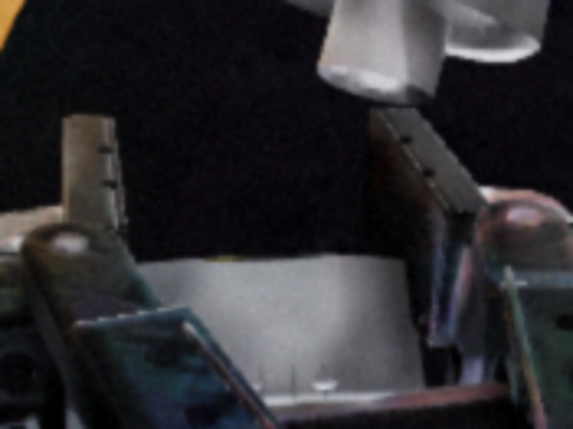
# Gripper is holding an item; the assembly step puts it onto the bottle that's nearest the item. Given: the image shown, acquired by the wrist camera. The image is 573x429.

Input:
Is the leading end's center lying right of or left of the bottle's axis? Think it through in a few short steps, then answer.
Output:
Leading end at [253, 282], bottle at [374, 87]
Gap along the axis ≈ 32.6 mm
Pushed straight on, it lands at [316, 76]
Its miss has a component of 58.6 px left
Scale that way ≈ 6.59 px/mm
Offset = 58.6 / 6.59 = 8.9 mm
=> Left
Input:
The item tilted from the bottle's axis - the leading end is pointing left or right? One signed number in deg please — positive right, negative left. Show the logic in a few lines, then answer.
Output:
Leading end at [253, 282]
10 mm back along its center line: [256, 348]
If it were straight, that would be at [232, 346]
The difference has a component of 24.1 px right
At about 6.84 px/mm, that's 24.1 / 6.84 = 3.5 mm
Its rear end leans asin(3.5 / 10) = 20° that way, so its leading end points left
=> -20
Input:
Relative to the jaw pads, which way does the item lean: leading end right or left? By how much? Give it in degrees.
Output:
1 deg right
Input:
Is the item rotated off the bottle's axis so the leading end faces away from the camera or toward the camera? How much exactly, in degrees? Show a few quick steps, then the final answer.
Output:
If it were straight, the item would be seen about 90° from end-on
It's seen about 75° from end-on
Its rear end leans 90 - 75 = 15° toward the camera, so its leading end points away from the camera
=> 15 deg away
